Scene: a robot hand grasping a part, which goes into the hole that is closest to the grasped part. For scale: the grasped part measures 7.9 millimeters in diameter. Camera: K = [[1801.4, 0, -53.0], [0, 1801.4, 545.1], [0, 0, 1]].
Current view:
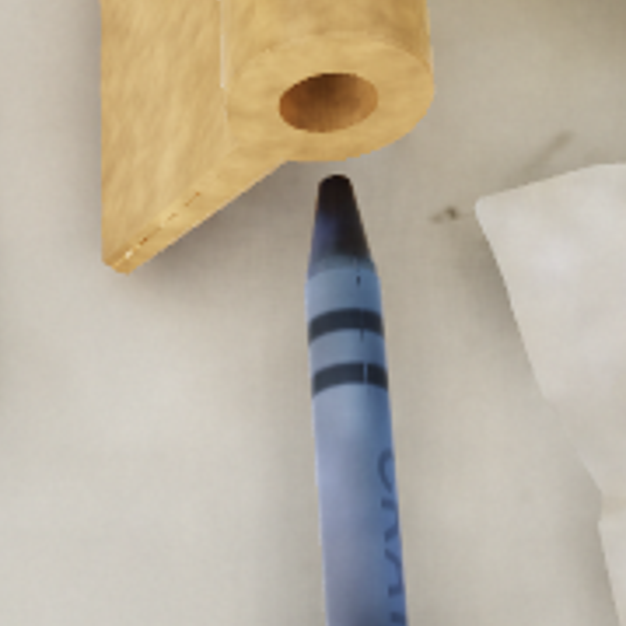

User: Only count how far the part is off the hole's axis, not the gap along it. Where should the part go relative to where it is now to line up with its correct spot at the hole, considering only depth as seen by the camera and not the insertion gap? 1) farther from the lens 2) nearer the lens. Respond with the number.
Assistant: 2
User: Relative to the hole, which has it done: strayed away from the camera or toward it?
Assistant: away
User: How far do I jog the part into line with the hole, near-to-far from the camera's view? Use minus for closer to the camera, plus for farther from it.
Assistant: -8 mm
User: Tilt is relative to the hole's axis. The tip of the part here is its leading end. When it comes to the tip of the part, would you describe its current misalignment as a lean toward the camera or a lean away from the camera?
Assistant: Toward
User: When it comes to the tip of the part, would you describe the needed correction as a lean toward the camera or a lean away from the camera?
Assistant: Away
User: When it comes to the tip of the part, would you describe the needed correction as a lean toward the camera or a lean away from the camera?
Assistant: Away
